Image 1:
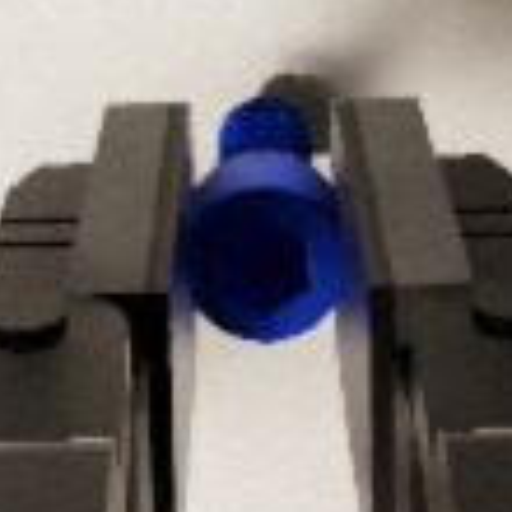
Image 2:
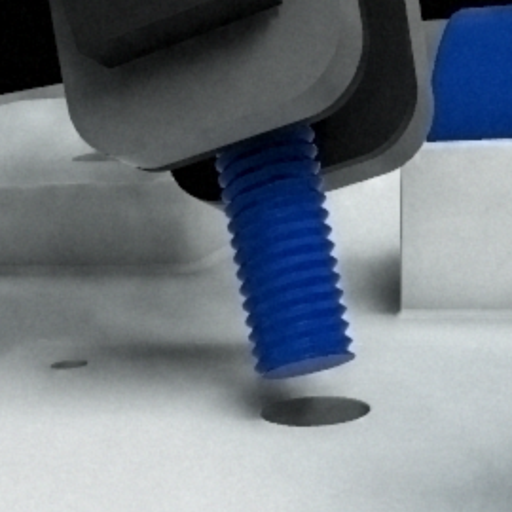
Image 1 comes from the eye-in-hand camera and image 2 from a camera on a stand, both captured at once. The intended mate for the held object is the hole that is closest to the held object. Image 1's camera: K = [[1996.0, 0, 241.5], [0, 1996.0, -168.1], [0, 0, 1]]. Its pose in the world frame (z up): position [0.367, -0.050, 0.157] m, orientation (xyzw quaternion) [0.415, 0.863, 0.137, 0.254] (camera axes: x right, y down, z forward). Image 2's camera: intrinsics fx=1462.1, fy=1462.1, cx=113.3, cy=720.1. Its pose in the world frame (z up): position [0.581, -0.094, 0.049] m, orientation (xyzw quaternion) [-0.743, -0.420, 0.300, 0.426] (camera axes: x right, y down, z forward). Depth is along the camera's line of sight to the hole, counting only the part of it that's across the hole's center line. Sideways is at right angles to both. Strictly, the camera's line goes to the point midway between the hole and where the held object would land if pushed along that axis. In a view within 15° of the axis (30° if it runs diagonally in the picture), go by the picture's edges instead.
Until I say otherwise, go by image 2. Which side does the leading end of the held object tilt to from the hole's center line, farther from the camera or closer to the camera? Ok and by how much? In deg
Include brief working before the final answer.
If it were straight, the held object would be seen about 76° from end-on
It's seen about 99° from end-on
Its back end leans 99 - 76 = 23° farther from the camera, so its leading end points closer to the camera
Answer: 23° closer

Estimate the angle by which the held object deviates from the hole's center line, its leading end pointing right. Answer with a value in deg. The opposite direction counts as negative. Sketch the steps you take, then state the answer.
Leading end at (305, 367)
10 mm back along its center line: (282, 244)
If it were straight, that would be at (301, 240)
The difference has a component of 19.8 px left
At about 12.72 px/mm, that's 19.8 / 12.72 = 1.6 mm
Its back end leans asin(1.6 / 10) = 9° that way, so its leading end points right
Answer: +9

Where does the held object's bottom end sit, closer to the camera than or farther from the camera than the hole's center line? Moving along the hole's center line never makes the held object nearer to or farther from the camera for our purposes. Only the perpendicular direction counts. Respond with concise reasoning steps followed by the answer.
Image 2: leading end at (305, 367), hole at (315, 409)
Image 1: leading end at (264, 137), hole at (302, 115)
Let g be the gap along the axis, d the offset away from image 2's camera, and s the offset to the right in image 2
s ≈ -0.7 mm
In image 2 it looks 3.4 mm out along the axis: 0.96 g + 0.27 d = 3.4
In image 1 it looks -2.0 mm across the axis (right is positive): 0.73 d + 0.69 s = -2.0
Solving: g = 4.1 mm, d = -2.1 mm
Answer: Closer
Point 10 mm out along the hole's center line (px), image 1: (267, 180)
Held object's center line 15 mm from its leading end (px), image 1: (264, 201)
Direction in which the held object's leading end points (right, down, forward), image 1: [0.01, -0.20, 0.98]
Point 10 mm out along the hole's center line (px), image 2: (311, 287)
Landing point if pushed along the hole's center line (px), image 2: (306, 417)
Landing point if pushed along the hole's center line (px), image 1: (278, 111)
